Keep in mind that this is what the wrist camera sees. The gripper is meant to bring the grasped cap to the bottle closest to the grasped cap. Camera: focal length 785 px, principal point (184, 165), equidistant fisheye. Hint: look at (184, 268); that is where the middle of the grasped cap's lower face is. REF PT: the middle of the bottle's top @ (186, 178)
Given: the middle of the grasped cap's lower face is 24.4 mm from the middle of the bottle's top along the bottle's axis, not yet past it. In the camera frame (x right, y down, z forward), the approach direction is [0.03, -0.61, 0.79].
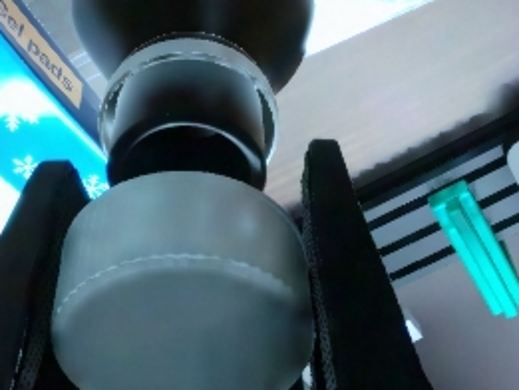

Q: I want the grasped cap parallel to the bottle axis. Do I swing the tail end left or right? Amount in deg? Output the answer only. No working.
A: Left, 1°
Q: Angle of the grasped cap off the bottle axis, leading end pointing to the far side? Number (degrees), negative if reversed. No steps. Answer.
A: 1
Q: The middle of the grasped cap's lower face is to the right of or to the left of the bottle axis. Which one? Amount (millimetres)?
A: Right, 0.2 mm
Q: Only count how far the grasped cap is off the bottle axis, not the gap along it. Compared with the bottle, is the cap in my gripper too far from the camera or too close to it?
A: It's too close to the camera.
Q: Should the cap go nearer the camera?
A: No
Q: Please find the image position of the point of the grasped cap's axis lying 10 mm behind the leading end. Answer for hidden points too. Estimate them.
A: (182, 327)
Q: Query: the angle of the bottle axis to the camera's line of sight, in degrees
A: 38°
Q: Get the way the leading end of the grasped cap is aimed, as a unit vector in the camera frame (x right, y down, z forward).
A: [0.01, -0.59, 0.80]
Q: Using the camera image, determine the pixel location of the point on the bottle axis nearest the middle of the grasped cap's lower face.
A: (181, 296)
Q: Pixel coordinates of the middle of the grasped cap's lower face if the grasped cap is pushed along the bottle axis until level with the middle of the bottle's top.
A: (188, 151)
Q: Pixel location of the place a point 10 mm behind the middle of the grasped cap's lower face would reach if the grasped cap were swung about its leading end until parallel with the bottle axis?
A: (181, 328)
